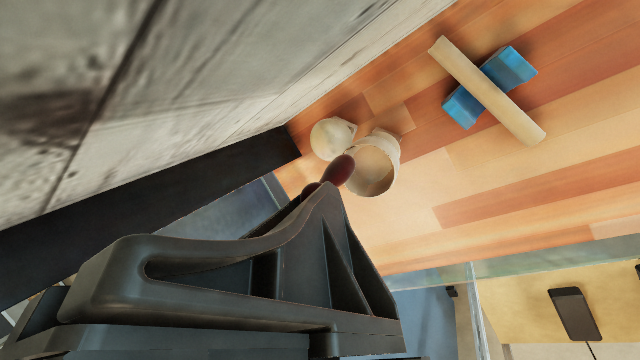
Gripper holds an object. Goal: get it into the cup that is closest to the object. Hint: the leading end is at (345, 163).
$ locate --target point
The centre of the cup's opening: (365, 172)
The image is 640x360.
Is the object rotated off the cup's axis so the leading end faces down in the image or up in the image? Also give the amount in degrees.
Down, 1°
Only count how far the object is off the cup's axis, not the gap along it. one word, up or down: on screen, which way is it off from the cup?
up
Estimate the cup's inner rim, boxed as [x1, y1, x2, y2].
[339, 145, 393, 197]
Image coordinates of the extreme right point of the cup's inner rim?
(393, 176)
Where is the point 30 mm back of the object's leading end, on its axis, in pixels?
(333, 177)
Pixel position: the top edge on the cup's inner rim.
(367, 145)
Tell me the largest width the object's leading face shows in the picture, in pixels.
21 px
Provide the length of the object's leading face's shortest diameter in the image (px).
19 px
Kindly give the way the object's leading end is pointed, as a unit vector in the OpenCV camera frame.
[0.37, -0.37, 0.85]
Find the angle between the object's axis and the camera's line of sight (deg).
25°
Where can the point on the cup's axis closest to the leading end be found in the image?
(364, 172)
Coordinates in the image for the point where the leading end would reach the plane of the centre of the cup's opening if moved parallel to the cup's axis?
(346, 163)
